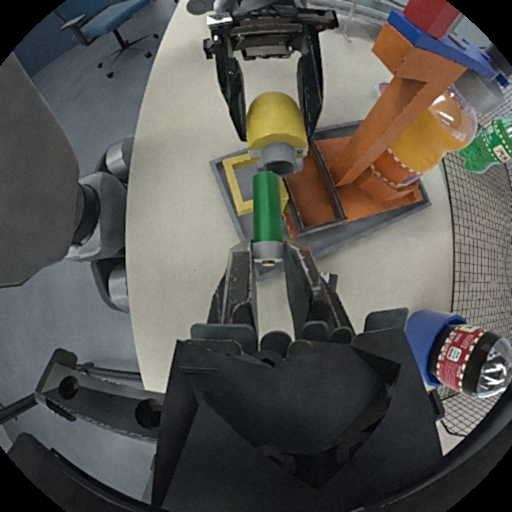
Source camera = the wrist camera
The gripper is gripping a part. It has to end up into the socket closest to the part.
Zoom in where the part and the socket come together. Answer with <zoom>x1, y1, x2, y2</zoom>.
<zoom>190, 130, 340, 280</zoom>
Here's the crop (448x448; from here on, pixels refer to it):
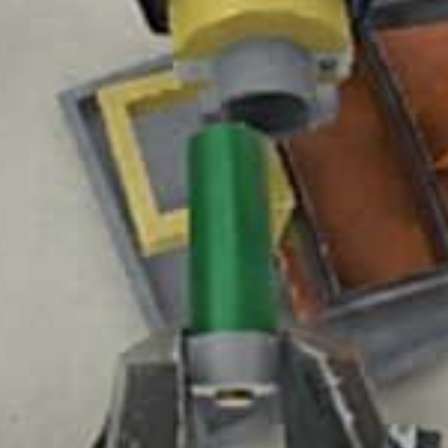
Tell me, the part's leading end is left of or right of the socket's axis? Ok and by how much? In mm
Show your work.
Leading end at (226, 141), socket at (267, 117)
Gap along the axis ≈ 6.5 mm
Pushed straight in, it lands at (224, 111)
Its miss has a component of 42.6 px left
Scale that way ≈ 5.49 px/mm
Offset = 42.6 / 5.49 = 7.8 mm
Final answer: left, 7.8 mm
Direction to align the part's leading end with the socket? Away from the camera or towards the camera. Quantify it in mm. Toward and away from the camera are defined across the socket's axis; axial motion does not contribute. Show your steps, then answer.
Leading end at (226, 141), socket at (267, 117)
Gap along the axis ≈ 6.5 mm
Pushed straight in, it lands at (224, 111)
Its miss has a component of 9.2 px towards the camera
Scale that way ≈ 2.83 px/mm
Offset = 9.2 / 2.83 = 3.3 mm
Final answer: away, 3.3 mm
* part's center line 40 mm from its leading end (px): (233, 365)
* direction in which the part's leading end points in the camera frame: [-0.02, -0.99, 0.14]
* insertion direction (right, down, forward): [-0.03, -0.99, 0.16]
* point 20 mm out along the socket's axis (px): (276, 215)
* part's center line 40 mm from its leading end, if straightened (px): (238, 364)
